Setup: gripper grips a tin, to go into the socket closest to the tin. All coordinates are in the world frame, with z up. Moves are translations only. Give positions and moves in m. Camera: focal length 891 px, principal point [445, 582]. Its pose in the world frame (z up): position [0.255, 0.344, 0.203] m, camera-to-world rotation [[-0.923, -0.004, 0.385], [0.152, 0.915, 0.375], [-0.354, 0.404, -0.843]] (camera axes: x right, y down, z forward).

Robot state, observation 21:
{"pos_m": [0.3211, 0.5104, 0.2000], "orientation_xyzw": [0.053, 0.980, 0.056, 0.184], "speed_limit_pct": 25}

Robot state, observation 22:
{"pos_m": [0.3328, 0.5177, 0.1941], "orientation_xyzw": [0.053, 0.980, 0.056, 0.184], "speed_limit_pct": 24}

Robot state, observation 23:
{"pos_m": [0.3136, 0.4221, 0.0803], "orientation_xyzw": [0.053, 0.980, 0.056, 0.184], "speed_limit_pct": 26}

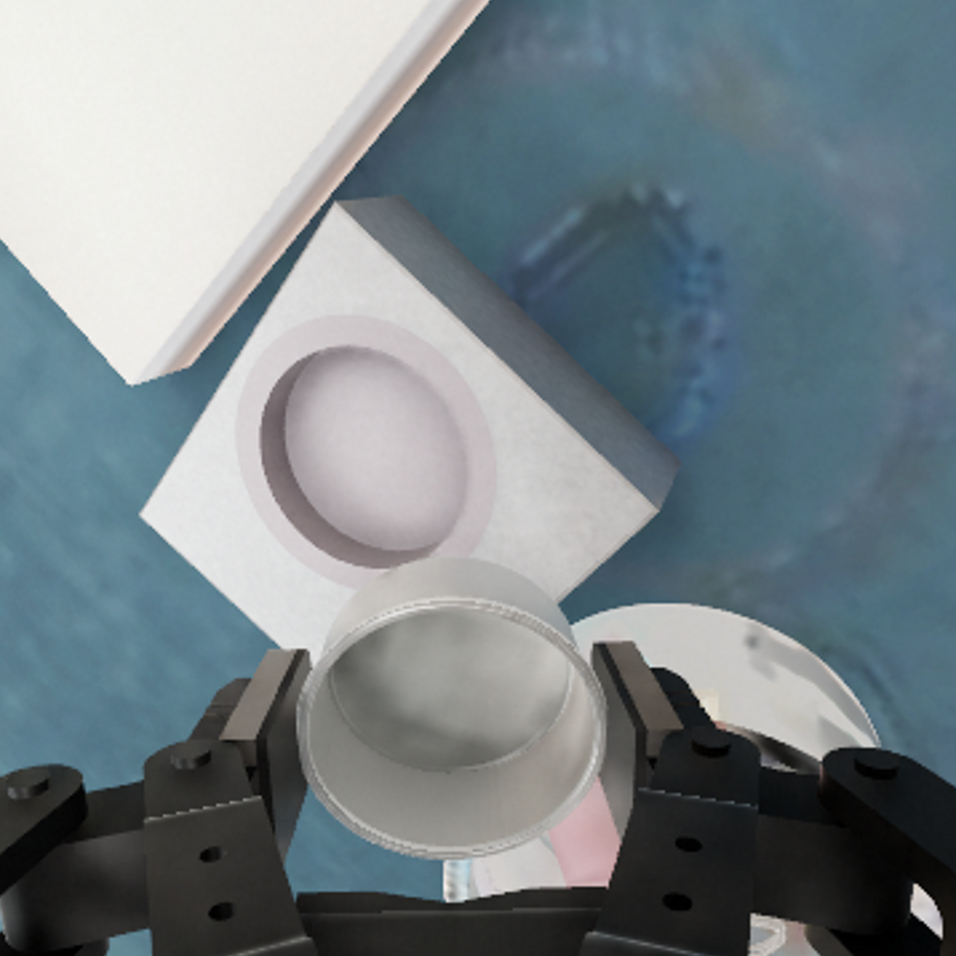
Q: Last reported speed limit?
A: 26%
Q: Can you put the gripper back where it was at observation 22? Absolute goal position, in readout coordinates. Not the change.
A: [0.3328, 0.5177, 0.1941]
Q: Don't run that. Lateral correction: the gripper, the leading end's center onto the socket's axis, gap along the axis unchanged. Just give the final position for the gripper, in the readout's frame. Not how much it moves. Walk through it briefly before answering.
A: Now at [0.3136, 0.4221, 0.0803]
Move by [0.0291, -0.0305, 0.0000]
x: 0.3136 + 0.0291 = 0.3427
y: 0.4221 - 0.0305 = 0.3916
z: 0.0803 + 0.0000 = 0.0803
So: [0.3427, 0.3916, 0.0803]
